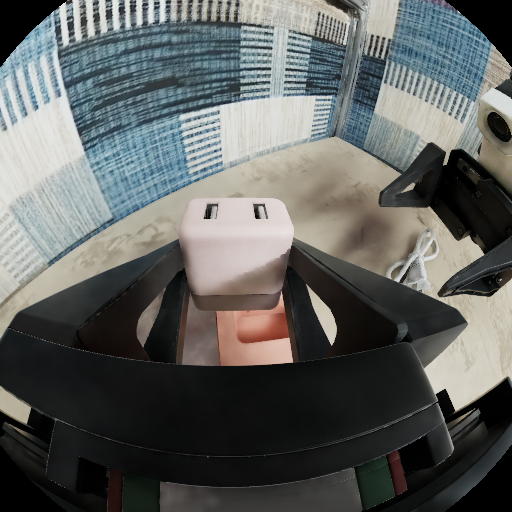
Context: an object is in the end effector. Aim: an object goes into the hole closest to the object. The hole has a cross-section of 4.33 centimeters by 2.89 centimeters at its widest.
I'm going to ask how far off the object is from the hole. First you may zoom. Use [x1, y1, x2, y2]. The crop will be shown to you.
[110, 140, 350, 380]
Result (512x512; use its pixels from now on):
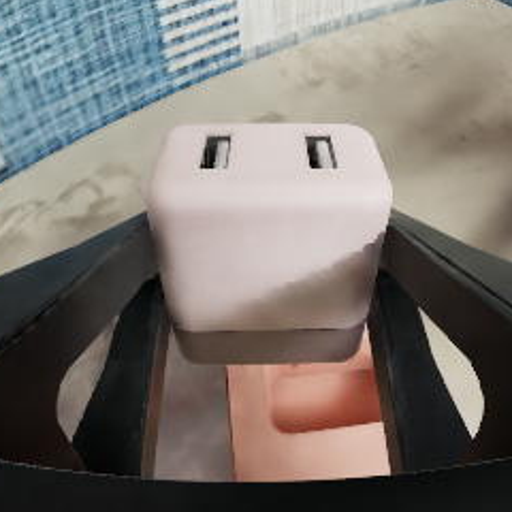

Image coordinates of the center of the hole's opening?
(336, 383)

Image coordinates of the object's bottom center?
(269, 361)

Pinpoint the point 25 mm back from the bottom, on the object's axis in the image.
(268, 296)

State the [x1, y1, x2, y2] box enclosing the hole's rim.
[262, 334, 413, 436]

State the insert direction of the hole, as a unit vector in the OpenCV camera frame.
[-0.05, 0.60, 0.80]

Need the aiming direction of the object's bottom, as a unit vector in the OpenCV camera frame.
[-0.06, 0.75, 0.65]

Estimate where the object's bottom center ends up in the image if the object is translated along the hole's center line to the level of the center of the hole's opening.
(271, 391)

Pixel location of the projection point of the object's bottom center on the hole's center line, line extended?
(345, 352)

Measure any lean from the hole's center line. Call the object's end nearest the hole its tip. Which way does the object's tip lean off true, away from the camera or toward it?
Toward

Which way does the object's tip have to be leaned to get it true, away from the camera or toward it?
Away

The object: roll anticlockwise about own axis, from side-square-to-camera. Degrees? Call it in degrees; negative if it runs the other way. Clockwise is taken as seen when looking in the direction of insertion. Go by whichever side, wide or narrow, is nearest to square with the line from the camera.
+1

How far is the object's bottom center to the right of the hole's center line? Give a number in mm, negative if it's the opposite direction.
-19.6

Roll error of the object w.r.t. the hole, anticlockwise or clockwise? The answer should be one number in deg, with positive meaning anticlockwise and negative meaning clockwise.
-4

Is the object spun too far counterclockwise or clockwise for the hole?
Clockwise

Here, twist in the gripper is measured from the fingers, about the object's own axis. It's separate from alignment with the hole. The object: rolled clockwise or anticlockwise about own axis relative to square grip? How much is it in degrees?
1° anticlockwise

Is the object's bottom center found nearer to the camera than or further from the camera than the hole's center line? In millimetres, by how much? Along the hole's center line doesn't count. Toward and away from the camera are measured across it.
5.0 mm nearer
